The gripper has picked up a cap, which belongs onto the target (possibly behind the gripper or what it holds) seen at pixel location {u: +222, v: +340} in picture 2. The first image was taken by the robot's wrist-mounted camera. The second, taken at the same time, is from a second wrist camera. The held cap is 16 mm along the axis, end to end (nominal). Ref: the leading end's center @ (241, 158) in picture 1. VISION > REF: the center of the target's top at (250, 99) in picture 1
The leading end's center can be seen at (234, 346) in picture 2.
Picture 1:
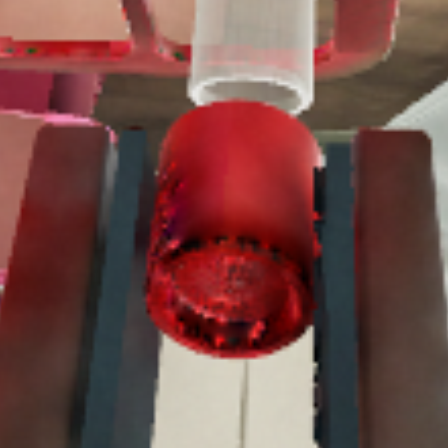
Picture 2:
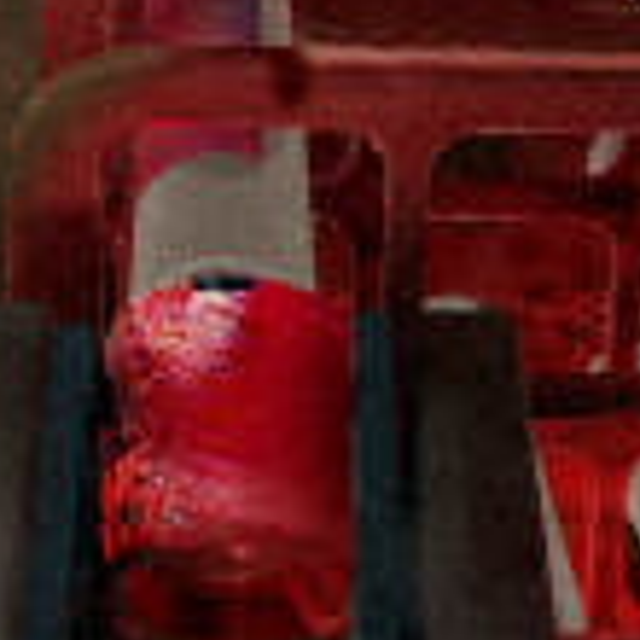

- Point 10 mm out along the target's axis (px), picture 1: (244, 208)
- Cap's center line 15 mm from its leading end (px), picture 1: (230, 292)
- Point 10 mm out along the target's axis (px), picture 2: (222, 423)
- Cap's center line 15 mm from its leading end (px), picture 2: (229, 574)
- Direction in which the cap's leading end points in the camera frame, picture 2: [-0.04, -0.86, 0.51]
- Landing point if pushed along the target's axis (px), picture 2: (234, 307)
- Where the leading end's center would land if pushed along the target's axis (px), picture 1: (243, 107)

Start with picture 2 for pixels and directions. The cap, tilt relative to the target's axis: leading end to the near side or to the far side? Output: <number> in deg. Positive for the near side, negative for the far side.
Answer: 28.2

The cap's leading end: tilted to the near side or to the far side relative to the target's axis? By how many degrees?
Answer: Near side, 28.2°

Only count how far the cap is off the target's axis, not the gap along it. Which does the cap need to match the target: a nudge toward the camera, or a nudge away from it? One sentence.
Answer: It needs a nudge away from the camera.

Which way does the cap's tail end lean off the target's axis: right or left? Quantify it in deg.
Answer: Left, 0.9°
